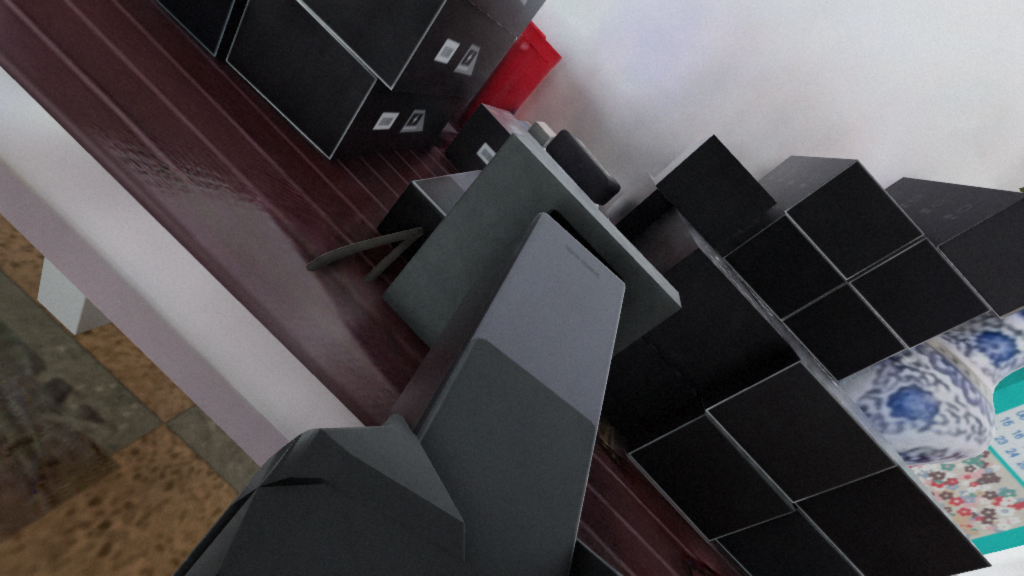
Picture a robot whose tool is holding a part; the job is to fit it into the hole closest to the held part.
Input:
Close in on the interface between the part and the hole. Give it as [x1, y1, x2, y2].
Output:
[330, 26, 880, 576]
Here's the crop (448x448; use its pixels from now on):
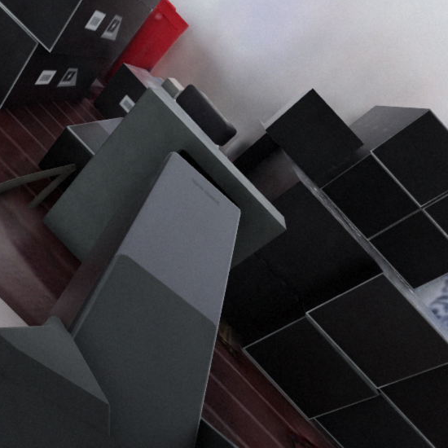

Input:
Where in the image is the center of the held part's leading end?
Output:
x=180, y=202

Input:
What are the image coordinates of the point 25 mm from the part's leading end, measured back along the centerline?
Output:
x=168, y=231

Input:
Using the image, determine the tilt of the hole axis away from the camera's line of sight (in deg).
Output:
21

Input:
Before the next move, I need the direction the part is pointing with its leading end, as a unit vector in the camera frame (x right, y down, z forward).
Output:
[0.33, -0.63, 0.70]

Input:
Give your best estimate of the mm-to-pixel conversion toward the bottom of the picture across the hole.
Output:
1.5

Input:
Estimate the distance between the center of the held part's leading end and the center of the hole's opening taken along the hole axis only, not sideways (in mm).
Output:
14.8

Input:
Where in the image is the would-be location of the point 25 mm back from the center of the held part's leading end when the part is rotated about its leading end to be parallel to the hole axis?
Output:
x=169, y=216

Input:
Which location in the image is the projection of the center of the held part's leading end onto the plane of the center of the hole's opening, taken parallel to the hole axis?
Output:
x=185, y=196

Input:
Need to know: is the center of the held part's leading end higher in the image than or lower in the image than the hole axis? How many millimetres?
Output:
6.2 mm higher

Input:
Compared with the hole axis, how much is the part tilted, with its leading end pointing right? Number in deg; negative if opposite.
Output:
2

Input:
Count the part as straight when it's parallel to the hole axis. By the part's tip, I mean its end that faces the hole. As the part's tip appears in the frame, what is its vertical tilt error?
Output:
Tip tilted up

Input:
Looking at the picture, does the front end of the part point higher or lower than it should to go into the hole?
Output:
higher
